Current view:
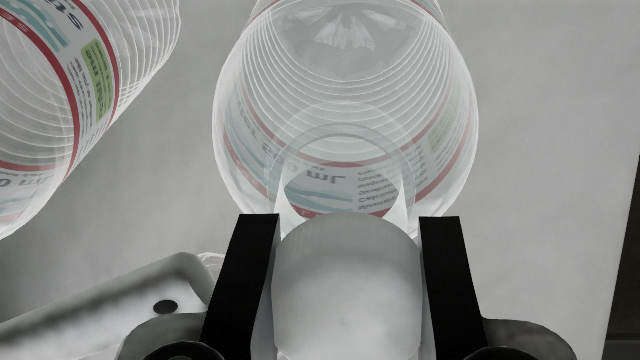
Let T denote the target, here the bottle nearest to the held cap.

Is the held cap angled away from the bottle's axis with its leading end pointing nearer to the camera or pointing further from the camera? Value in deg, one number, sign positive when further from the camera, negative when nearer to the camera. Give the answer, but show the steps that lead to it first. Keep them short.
If it were straight, the held cap would be seen about 33° from end-on
It's seen about 35° from end-on
Its tail end leans 35 - 33 = 2° further from the camera, so its leading end points nearer to the camera
Final answer: -2

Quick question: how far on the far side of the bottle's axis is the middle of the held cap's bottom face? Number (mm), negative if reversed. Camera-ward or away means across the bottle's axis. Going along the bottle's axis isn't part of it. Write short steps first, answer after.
Leading end at (347, 279), bottle at (341, 194)
Gap along the axis ≈ 16.8 mm
Pushed straight on, it lands at (348, 232)
Its miss has a component of 37.6 px further from the camera
Scale that way ≈ 4.57 px/mm
Offset = 37.6 / 4.57 = 8.2 mm
Final answer: 8.2
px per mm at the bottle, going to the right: 5.2
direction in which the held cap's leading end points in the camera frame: [0.05, -0.46, 0.88]
